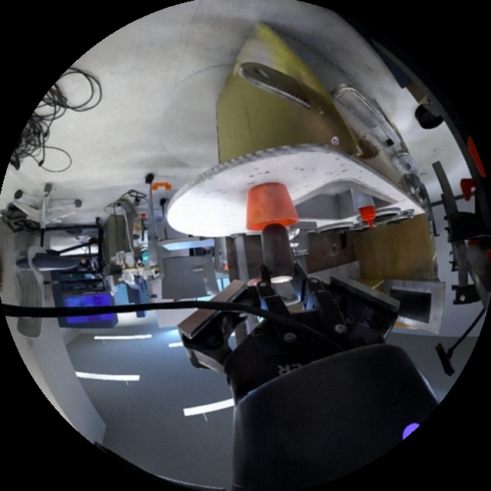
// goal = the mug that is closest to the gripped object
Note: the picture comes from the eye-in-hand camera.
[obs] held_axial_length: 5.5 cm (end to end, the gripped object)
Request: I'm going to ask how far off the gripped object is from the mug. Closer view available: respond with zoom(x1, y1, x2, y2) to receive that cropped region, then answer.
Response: zoom(250, 190, 350, 290)
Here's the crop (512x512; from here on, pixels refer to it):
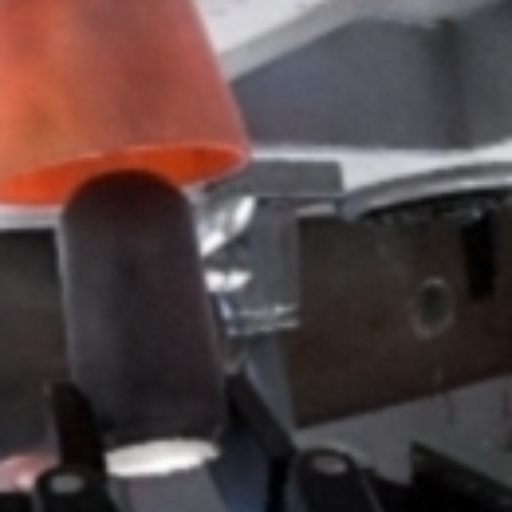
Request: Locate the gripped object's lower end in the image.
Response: (122, 201)
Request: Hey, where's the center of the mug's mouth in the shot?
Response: (116, 180)
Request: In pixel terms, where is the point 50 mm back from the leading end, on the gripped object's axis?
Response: (154, 435)
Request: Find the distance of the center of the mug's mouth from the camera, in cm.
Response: 18.4 cm
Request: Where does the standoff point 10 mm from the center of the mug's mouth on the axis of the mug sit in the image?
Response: (123, 227)
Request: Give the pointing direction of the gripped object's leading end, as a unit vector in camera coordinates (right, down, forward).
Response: [-0.05, -0.89, 0.46]
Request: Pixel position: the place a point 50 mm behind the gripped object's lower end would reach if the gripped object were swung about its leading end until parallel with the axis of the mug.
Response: (153, 443)
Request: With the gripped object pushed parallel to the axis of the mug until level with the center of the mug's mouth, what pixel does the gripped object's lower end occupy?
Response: (119, 179)
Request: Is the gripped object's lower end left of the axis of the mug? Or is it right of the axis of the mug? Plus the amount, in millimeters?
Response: right, 0.6 mm
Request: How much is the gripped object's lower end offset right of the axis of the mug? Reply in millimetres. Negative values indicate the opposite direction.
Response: 0.6
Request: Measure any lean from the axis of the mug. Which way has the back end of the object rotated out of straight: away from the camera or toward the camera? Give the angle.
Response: Toward the camera, 22°
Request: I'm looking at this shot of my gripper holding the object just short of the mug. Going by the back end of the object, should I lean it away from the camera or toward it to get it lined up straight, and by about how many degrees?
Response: Away from the camera, 22°
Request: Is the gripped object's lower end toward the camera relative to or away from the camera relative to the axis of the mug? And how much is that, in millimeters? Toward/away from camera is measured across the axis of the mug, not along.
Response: Can't tell exactly from this view: somewhere between 15.0 mm toward and 4.0 mm away. I'd look again from closer, or from another side.
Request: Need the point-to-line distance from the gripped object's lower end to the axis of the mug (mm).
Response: 0.7 mm
